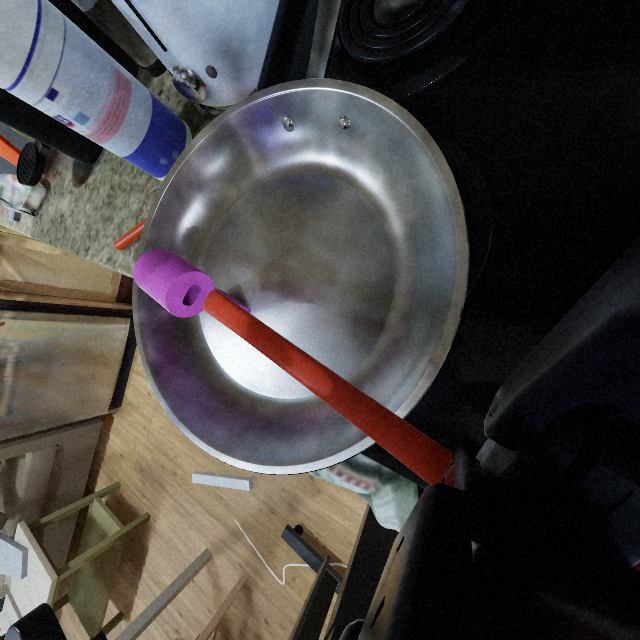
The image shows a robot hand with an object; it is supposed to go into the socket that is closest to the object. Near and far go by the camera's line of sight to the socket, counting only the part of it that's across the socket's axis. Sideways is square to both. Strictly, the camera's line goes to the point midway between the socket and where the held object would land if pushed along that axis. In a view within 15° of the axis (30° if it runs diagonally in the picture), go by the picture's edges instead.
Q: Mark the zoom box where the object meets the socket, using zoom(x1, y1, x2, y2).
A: zoom(160, 230, 270, 340)
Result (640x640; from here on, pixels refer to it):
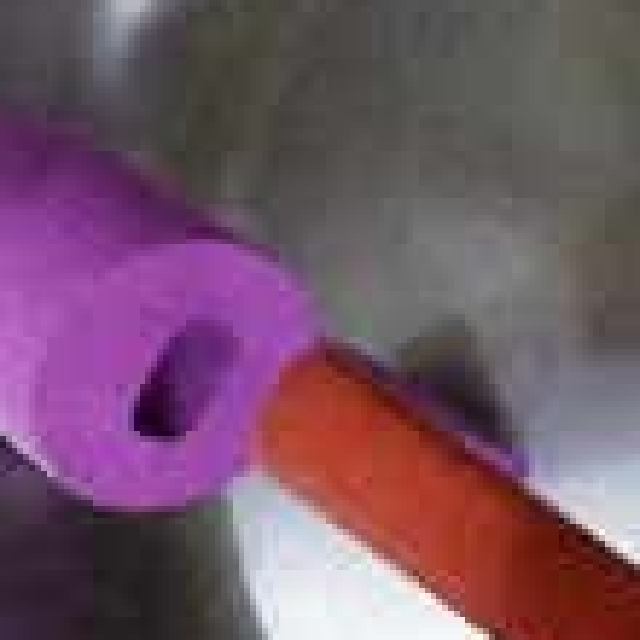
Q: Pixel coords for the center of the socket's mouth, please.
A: (186, 379)
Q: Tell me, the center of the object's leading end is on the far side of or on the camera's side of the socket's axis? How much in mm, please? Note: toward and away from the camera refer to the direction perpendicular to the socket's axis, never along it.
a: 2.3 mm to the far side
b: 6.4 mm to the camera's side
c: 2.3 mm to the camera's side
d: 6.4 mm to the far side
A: b
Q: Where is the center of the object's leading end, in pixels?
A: (283, 398)
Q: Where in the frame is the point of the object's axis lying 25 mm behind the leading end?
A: (395, 479)
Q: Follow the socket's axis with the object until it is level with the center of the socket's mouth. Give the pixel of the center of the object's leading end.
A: (180, 324)
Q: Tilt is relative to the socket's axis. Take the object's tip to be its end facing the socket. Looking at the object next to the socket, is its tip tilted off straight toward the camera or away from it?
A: Its tip is tilted off away from the camera.
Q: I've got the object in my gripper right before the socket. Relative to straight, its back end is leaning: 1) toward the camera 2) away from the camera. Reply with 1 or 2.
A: 1
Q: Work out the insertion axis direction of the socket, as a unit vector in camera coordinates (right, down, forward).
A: [-0.79, -0.48, 0.37]
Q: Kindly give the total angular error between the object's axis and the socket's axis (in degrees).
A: 10
